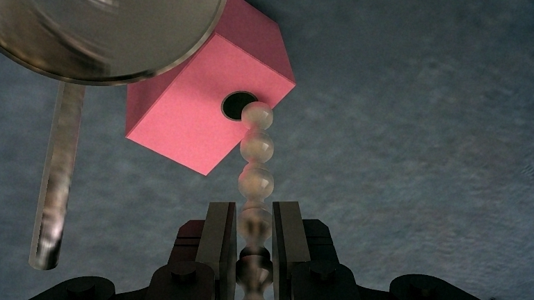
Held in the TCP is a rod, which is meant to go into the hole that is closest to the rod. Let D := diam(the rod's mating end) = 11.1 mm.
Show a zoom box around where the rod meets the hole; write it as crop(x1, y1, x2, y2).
crop(190, 50, 330, 190)
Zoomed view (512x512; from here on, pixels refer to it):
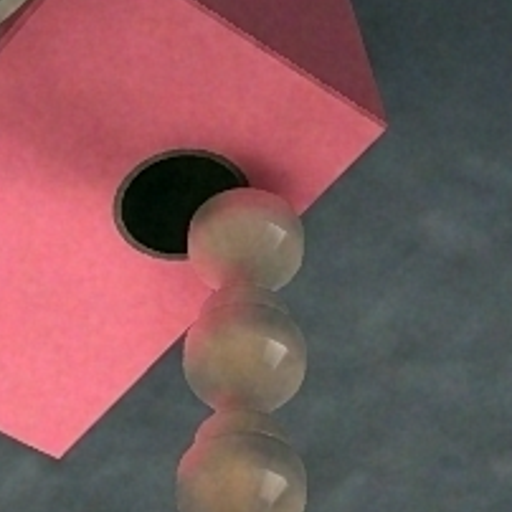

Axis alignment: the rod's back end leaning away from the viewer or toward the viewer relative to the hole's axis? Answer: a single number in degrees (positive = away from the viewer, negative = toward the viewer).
0

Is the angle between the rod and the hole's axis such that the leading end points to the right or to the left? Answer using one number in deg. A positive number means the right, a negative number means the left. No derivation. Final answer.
8

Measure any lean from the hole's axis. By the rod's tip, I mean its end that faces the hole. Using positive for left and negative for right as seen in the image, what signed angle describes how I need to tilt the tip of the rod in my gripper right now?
8°

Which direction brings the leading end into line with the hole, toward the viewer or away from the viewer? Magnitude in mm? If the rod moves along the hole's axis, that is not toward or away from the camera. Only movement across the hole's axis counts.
1.2 mm toward
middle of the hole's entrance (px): [182, 205]
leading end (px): [246, 227]
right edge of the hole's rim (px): [243, 193]
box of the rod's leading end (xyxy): [189, 183, 302, 270]
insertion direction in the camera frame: [-0.14, -0.67, 0.73]
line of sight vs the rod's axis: 40°
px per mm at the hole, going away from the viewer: 8.2
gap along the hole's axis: 3.6 mm
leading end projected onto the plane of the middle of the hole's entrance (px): [241, 204]
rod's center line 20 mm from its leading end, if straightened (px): [276, 367]
